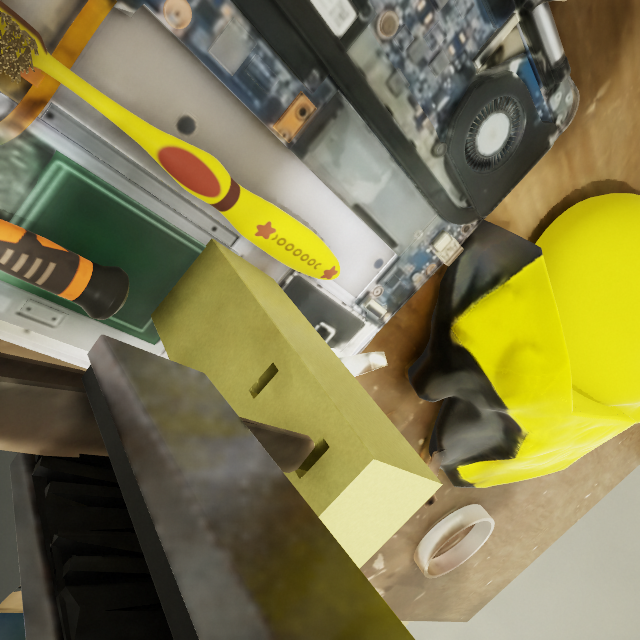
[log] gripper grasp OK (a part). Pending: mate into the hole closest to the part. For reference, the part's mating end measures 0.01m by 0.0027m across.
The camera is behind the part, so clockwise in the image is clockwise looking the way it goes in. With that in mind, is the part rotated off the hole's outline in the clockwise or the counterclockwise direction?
It's rotated off in the counterclockwise direction.
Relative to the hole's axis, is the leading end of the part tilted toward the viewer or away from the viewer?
Away
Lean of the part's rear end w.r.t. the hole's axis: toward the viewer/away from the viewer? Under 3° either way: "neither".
Toward
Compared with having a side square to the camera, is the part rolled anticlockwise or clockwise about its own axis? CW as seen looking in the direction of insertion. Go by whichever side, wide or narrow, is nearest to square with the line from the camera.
Clockwise
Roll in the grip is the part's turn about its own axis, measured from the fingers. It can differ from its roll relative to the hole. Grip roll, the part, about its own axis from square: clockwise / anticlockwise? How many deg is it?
0°
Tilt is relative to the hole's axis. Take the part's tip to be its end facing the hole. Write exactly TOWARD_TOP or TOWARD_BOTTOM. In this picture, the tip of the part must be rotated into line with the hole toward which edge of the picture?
TOWARD_BOTTOM
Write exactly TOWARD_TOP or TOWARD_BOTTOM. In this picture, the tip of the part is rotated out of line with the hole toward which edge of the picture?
TOWARD_TOP
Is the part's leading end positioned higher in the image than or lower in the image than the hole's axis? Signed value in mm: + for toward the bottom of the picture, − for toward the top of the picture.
0.0
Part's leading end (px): (303, 455)
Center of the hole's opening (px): (310, 457)
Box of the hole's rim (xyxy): [292, 435, 329, 479]
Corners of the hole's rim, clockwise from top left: (321, 435), (329, 447), (299, 479), (292, 467)
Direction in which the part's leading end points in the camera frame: [0.52, 0.31, 0.80]
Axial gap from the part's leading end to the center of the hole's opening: 3.7 mm
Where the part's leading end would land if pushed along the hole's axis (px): (312, 458)
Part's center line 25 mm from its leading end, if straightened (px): (230, 432)
